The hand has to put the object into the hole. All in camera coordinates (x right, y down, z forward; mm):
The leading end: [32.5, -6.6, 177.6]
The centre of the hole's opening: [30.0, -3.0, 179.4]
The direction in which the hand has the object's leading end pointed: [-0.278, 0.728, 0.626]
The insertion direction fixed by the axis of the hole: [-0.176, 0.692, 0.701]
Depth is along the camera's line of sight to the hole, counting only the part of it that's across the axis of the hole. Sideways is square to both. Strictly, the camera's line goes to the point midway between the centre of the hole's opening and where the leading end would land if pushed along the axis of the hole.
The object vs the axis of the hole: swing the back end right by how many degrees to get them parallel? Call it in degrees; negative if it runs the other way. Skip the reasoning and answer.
-4
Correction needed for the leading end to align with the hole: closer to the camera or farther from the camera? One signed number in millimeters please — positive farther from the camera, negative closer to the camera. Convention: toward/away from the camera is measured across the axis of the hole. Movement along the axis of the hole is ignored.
-1.9
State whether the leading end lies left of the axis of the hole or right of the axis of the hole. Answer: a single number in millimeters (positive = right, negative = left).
1.1
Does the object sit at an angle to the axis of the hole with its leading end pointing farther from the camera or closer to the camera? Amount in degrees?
closer, 6°
